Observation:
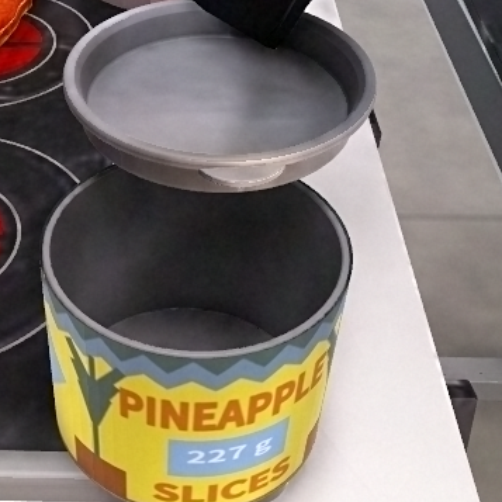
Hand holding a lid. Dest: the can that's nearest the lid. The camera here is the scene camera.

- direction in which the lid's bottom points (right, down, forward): [0.02, 0.72, 0.69]
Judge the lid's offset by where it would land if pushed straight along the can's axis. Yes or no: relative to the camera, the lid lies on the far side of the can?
Yes
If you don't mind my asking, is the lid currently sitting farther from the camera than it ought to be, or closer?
farther
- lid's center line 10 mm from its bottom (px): (218, 68)
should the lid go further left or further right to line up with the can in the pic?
further left
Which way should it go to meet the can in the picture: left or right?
Left
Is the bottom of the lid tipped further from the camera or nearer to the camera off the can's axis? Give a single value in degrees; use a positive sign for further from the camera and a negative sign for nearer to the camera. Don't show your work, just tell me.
0.3
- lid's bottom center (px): (215, 109)
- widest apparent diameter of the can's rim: 293 px
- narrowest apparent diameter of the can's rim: 192 px
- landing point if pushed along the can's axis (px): (212, 159)
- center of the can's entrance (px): (194, 242)
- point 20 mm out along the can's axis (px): (198, 161)
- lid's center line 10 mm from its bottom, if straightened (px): (218, 68)
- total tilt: 0.5°
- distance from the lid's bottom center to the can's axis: 28.5 mm
